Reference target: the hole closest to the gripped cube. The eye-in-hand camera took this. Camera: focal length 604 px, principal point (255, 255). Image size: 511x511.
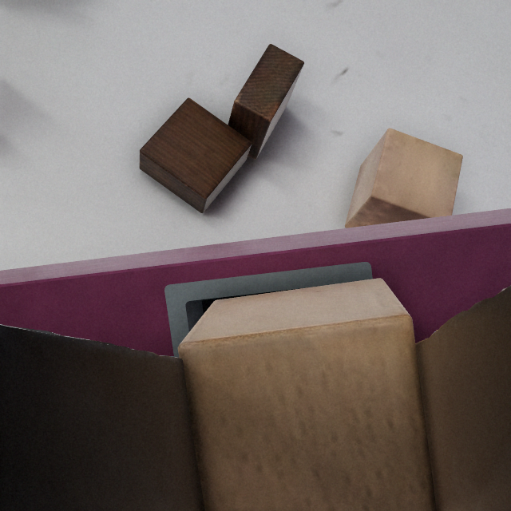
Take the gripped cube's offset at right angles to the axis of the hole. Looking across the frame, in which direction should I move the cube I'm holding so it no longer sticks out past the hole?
To the left.
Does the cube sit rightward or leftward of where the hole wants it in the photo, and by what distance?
Rightward, 5 mm
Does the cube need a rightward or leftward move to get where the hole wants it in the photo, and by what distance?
Leftward, 5 mm
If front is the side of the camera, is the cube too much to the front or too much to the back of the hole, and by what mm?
Too much to the front, 2 mm.
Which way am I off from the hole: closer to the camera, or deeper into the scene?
Closer to the camera.
